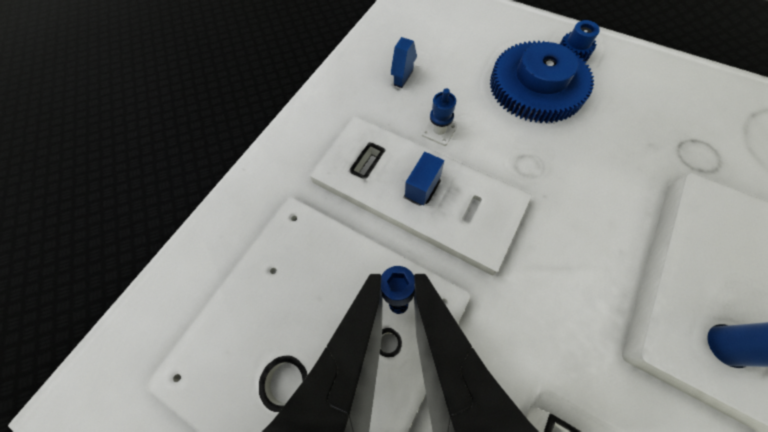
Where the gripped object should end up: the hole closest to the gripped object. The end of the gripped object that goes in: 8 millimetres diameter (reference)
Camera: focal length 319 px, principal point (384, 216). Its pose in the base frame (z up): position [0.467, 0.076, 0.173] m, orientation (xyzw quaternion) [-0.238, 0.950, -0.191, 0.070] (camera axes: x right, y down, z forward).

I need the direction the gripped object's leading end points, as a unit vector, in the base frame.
[-0.07, 0.11, -0.99]

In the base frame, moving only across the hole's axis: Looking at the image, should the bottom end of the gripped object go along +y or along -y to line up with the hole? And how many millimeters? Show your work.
Move right ≈ -5.1 mm, along [-0.88, -0.48, 0.00]
Move down in the image ≈ 14.2 mm, along [-0.48, 0.88, 0.00]
y: -5.1 × -0.48 + 14.2 × 0.88 = 14.9 mm
Answer: +y, 14.9 mm

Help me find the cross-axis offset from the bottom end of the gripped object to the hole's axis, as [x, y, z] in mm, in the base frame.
[-2.4, 14.9, 0.0]

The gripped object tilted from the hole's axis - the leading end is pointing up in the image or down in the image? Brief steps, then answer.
Leading end at (398, 304)
20 mm back along its center line: (398, 289)
If it were straight, that would be at (398, 296)
The difference has a component of 7.5 px up in the image
At about 2.78 px/mm, that's 7.5 / 2.78 = 2.7 mm
Its back end leans asin(2.7 / 20) = 8° that way, so its leading end points down in the image
Answer: down

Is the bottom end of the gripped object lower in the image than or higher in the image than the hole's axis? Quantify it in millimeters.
higher, 14.2 mm

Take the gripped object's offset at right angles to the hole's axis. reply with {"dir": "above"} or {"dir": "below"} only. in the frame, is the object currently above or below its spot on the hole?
{"dir": "above"}

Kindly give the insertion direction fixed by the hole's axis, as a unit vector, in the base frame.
[0.00, 0.00, -1.00]

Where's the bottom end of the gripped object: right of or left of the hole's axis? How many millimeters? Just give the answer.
right, 5.1 mm

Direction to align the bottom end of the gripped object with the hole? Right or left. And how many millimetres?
left, 5.1 mm
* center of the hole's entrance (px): (388, 342)
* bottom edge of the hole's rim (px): (388, 353)
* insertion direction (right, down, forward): [0.04, 0.40, 0.92]

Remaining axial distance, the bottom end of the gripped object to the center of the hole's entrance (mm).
Unclear when looking along the axis: probably 9 to 25 mm. A look from the side would settle it.
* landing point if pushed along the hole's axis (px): (398, 310)
